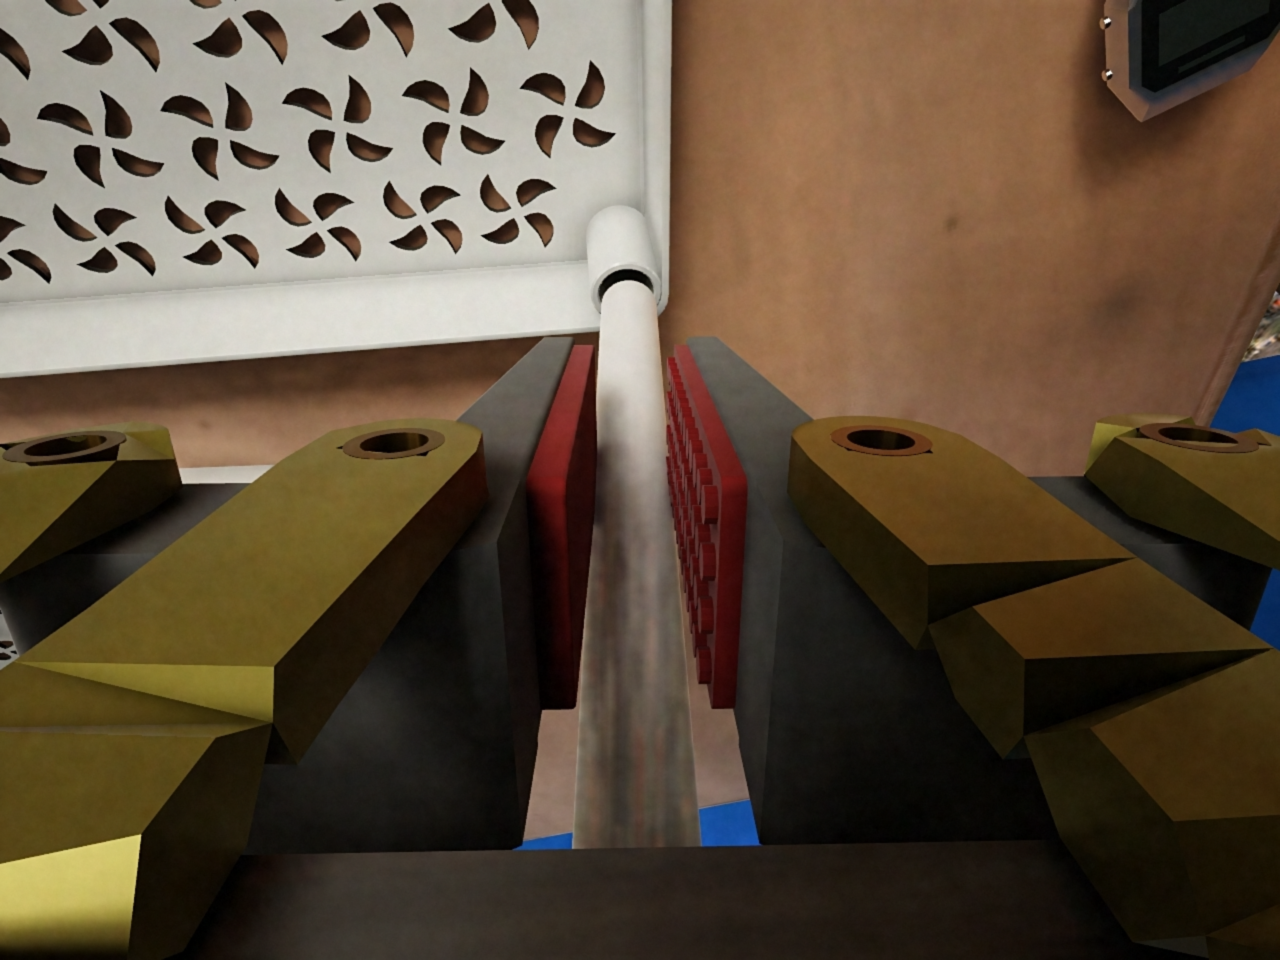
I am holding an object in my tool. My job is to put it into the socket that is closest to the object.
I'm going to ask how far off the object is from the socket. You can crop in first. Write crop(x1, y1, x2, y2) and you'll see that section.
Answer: crop(520, 210, 730, 420)
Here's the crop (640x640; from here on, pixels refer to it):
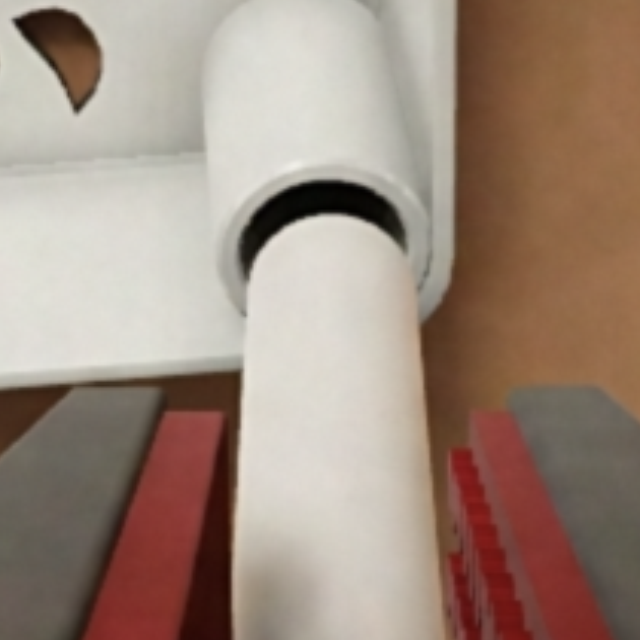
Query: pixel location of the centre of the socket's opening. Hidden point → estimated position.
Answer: (324, 256)
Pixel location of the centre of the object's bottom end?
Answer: (331, 292)
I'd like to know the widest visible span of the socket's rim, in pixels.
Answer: 167 px
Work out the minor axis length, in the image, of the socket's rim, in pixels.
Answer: 139 px
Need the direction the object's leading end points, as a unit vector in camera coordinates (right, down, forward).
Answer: [-0.02, -0.63, 0.78]
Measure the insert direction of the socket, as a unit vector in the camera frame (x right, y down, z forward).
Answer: [-0.10, -0.76, 0.64]
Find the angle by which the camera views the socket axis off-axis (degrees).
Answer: 35°
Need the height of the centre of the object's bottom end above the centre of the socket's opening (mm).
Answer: 3.8 mm
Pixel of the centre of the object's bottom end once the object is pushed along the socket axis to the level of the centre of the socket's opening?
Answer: (327, 261)
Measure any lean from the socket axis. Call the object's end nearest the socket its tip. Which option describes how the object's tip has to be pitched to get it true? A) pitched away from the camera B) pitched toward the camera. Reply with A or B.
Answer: B
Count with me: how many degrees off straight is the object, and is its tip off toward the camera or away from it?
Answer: 11 degrees, away from the camera.
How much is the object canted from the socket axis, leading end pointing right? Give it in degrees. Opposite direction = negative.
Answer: 3
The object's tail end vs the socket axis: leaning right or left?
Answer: left
